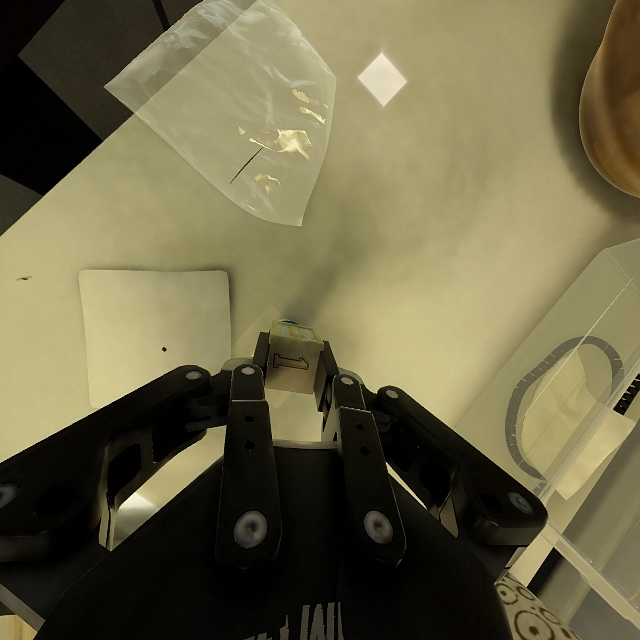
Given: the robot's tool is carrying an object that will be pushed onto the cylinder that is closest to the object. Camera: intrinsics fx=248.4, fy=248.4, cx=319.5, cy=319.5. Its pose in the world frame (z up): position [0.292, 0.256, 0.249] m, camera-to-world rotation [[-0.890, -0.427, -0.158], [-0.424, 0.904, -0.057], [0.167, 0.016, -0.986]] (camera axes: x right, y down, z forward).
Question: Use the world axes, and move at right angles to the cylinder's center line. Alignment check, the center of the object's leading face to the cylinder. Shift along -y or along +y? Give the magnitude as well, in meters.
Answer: -y, 0.001 m
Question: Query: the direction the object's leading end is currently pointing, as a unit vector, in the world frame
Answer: [0.09, -0.20, -0.98]
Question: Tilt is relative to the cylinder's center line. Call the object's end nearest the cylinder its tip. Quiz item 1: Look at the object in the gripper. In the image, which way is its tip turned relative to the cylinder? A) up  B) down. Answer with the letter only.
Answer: A
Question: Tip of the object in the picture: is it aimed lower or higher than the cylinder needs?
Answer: higher
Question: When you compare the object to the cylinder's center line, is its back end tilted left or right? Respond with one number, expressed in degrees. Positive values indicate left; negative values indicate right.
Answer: 1
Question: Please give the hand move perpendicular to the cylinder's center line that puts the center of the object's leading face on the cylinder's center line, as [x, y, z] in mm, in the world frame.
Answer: [2.4, -1.0, 0.0]
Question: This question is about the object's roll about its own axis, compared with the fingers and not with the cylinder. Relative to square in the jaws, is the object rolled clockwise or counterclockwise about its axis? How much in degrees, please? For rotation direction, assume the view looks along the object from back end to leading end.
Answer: Clockwise, 2°
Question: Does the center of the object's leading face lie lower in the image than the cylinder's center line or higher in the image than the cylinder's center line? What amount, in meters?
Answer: Lower, 0.002 m
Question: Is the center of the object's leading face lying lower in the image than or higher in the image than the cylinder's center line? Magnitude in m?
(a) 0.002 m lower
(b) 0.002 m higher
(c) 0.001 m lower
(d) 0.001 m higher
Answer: a
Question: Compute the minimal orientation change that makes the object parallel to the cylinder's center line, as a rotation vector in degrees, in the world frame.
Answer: [12, 5, 0]
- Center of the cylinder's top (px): (286, 339)
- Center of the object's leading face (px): (290, 346)
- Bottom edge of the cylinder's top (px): (286, 358)
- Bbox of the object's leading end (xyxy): [263, 319, 317, 371]
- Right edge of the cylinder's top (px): (305, 339)
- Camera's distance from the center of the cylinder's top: 19.0 cm
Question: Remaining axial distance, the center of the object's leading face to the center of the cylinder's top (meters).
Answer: Hard to tell when looking along the axis: probably 0.023 to 0.043 m. A look from the side would settle it.
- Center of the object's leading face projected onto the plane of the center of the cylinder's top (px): (288, 341)
